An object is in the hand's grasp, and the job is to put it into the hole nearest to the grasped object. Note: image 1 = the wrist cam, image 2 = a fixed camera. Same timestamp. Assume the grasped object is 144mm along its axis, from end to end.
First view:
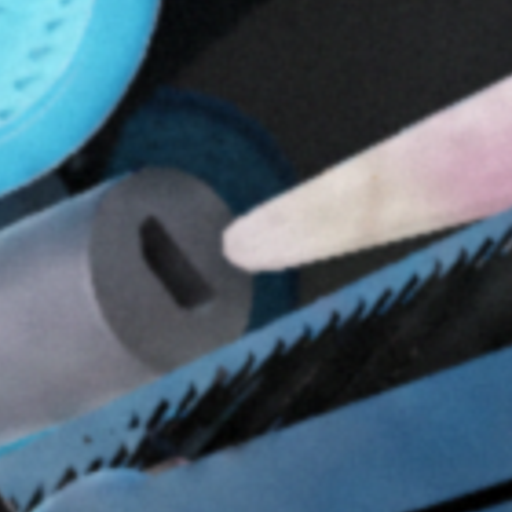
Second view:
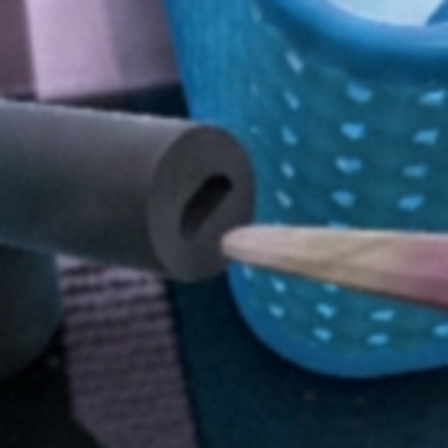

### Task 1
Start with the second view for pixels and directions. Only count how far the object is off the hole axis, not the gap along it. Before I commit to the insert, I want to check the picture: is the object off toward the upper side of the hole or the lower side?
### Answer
It's off toward the lower side in the picture.
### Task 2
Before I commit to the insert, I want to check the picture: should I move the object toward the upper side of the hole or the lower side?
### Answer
Move it toward the upper side in the picture.
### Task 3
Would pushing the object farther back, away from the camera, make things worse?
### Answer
Yes
